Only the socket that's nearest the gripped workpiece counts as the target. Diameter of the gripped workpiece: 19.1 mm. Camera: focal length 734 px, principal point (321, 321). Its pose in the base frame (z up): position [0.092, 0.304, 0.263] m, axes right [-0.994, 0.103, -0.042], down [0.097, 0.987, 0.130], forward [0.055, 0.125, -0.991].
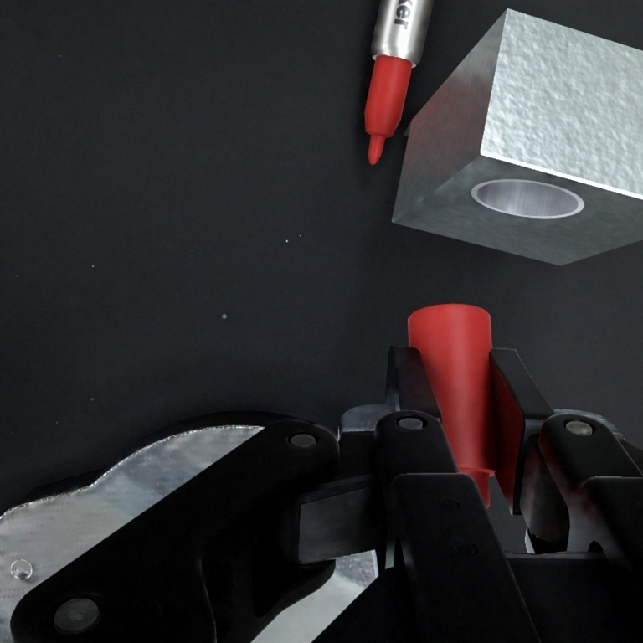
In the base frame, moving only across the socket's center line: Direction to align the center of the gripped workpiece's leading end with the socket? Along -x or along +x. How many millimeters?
11.7 mm -x
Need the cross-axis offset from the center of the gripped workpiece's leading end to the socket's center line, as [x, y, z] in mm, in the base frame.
[-11.7, 2.1, 5.8]
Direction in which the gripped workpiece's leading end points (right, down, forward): [0.02, -0.94, 0.33]
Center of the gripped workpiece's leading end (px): (448, 317)
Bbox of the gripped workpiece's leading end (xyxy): [408, 303, 490, 330]
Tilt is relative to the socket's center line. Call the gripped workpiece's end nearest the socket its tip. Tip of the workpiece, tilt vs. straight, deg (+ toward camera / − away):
-10°
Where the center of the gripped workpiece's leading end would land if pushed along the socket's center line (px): (471, 197)
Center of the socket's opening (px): (526, 199)
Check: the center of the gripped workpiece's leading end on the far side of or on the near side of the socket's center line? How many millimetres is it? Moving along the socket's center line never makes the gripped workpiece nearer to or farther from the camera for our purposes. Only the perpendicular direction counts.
3.7 mm to the far side
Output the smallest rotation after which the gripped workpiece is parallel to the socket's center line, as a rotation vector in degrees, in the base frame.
[-11, 6, -10]
